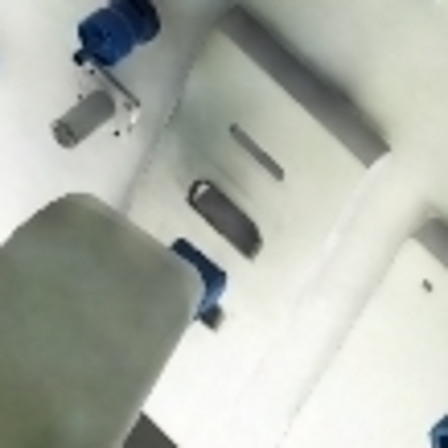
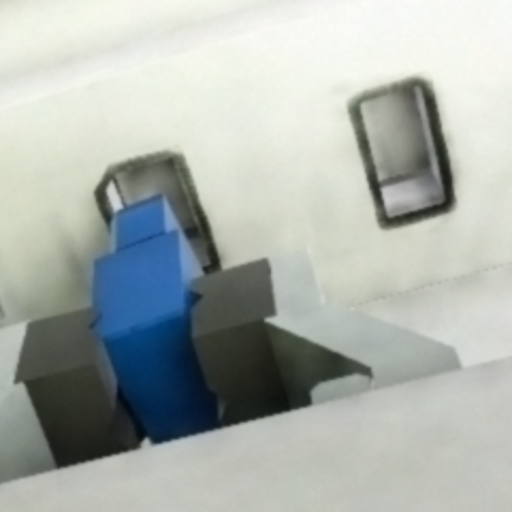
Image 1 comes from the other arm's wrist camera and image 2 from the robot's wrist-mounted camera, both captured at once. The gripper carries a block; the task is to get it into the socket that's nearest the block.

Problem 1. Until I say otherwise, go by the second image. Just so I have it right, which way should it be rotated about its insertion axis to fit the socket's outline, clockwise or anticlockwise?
Clockwise
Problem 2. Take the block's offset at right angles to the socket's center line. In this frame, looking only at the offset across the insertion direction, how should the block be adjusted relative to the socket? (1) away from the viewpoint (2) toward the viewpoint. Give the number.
1
